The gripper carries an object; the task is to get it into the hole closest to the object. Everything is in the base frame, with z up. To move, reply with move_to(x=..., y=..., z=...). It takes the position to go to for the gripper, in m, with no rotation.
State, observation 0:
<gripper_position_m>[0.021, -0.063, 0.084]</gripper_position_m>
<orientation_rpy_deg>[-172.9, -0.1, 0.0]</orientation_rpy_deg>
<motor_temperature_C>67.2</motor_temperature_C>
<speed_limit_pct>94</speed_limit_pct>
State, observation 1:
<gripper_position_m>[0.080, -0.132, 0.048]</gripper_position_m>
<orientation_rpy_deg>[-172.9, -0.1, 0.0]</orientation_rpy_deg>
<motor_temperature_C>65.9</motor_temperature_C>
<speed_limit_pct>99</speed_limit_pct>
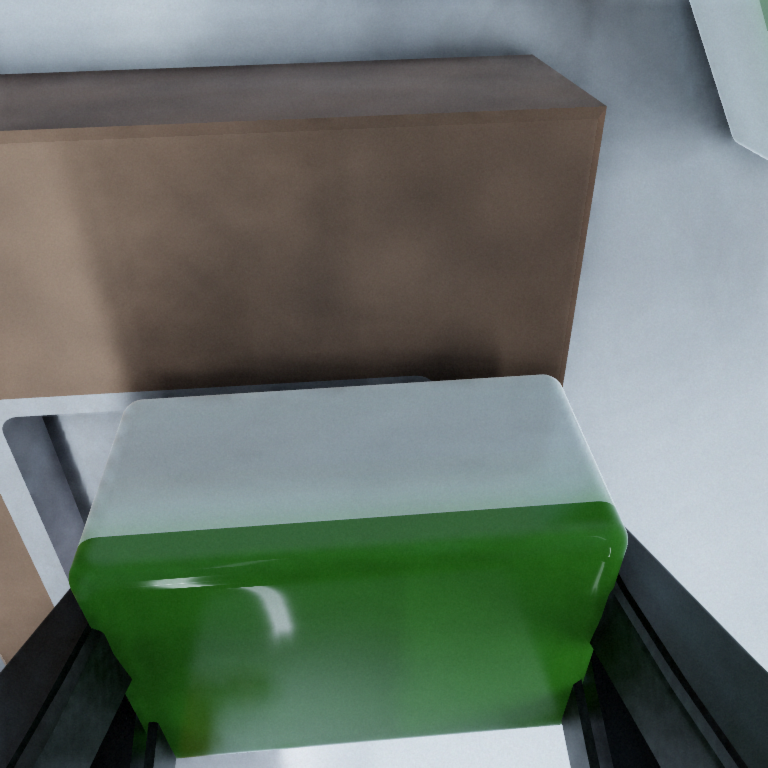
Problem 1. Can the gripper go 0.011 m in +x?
move_to(x=0.091, y=-0.132, z=0.048)
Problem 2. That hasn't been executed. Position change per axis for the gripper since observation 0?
[0.059, -0.069, -0.036]
